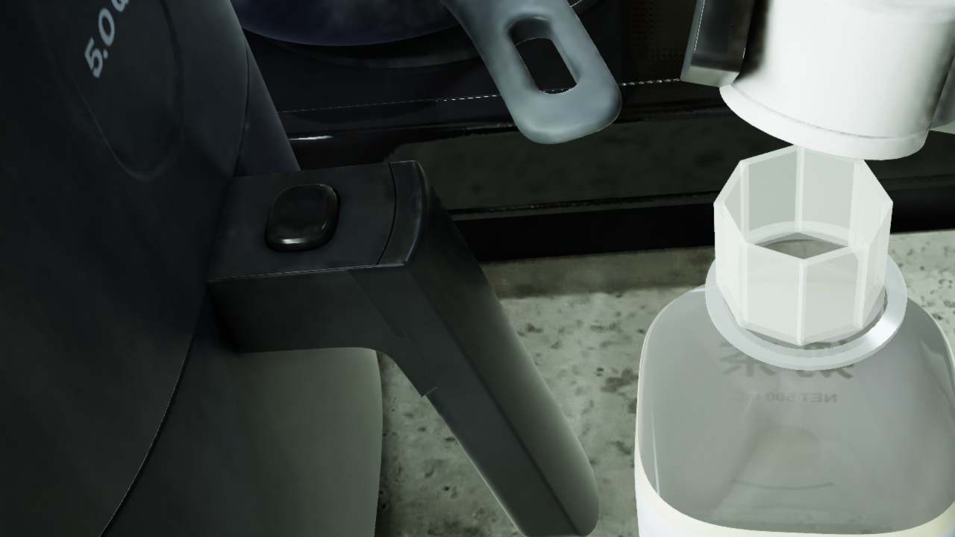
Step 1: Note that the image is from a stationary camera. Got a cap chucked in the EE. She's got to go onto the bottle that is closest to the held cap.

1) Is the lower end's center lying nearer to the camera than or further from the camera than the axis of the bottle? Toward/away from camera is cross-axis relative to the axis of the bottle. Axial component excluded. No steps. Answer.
Further

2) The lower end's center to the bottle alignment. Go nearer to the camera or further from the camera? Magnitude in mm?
Nearer, 9.1 mm

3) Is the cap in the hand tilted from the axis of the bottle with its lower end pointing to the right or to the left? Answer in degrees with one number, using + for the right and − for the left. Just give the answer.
-14.2

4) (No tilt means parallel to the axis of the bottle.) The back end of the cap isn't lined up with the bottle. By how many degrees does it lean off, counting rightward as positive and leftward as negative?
+14.2°

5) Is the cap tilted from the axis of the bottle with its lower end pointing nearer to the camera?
Yes

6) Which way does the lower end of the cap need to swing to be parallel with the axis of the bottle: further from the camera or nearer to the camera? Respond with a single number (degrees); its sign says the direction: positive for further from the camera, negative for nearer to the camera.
18.1

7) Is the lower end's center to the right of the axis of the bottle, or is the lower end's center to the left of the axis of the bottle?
Right

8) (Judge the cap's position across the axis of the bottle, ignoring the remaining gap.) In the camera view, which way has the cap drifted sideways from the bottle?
To the right
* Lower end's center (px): (820, 113)
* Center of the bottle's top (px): (801, 201)
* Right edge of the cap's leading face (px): (925, 137)
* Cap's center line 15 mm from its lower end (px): (849, 21)
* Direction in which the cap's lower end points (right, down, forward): [-0.14, 0.84, 0.53]
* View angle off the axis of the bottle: 45.0°
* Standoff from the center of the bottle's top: 9.8 mm
